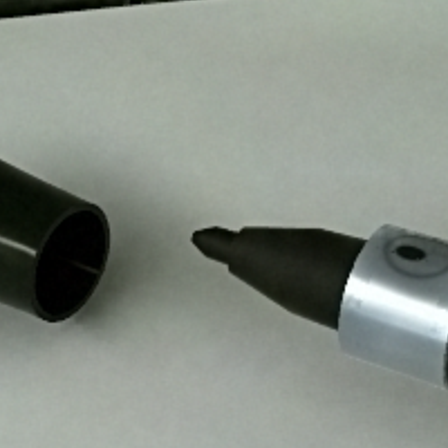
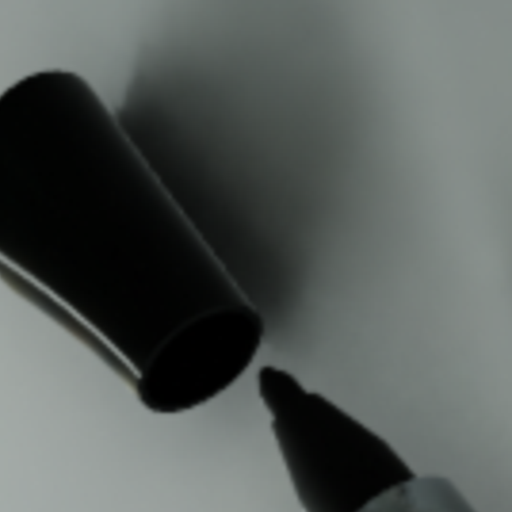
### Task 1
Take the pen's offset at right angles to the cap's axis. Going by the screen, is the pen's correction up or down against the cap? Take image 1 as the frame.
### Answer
The correction is down on the screen.
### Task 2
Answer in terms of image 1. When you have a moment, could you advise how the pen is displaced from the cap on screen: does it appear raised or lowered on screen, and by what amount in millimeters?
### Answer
Raised, 9 mm
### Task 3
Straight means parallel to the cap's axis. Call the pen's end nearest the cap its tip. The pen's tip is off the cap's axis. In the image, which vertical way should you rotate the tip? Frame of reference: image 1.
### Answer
Up
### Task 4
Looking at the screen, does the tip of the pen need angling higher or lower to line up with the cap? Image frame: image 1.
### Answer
Higher
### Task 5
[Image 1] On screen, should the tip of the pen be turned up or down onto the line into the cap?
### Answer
up
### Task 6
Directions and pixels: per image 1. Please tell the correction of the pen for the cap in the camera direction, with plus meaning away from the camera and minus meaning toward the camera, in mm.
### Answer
-5 mm
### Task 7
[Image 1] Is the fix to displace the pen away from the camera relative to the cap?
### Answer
No
